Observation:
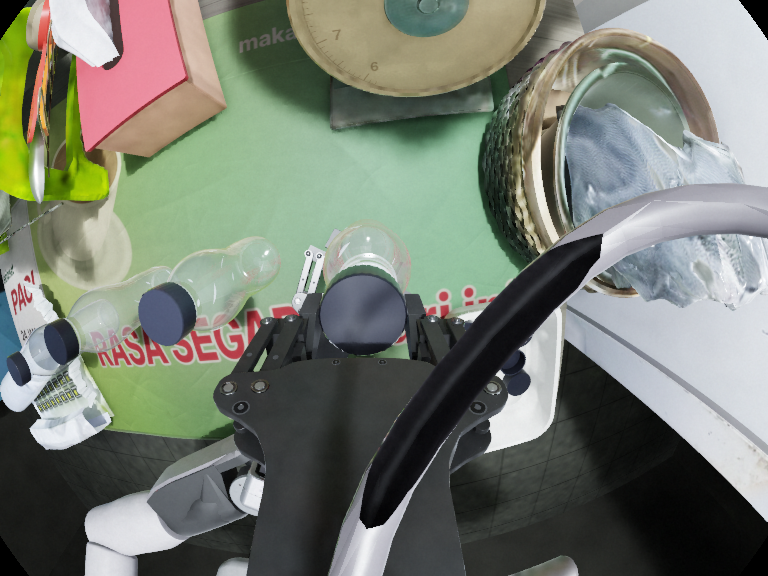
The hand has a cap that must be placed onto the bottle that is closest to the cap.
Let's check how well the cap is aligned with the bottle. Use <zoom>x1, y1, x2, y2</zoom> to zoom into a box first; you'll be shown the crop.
<zoom>300, 230, 420, 350</zoom>
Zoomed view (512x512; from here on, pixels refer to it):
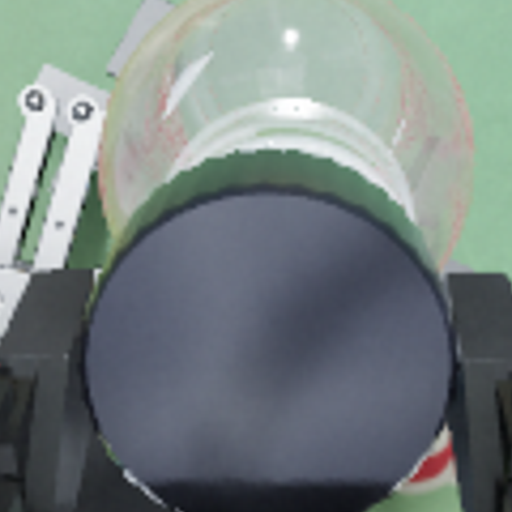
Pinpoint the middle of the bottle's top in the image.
(286, 265)
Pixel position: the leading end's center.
(270, 316)
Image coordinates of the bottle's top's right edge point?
(417, 268)
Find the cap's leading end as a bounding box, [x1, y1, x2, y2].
[99, 147, 441, 472]
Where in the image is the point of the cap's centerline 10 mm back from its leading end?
(269, 346)
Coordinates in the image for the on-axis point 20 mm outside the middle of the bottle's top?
(286, 313)
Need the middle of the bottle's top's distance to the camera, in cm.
17.1 cm
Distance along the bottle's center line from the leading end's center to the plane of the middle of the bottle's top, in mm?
16 mm
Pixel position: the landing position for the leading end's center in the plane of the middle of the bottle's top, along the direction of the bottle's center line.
(272, 279)
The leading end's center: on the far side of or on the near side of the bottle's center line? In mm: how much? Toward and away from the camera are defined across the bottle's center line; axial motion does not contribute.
2 mm to the far side
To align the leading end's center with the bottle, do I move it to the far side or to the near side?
Near side
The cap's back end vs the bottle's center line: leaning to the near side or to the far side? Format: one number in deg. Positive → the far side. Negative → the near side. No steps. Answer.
+1
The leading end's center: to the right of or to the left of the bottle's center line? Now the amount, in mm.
2 mm left
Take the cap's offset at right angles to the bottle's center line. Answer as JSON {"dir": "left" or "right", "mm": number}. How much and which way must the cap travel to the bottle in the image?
{"dir": "right", "mm": 2}
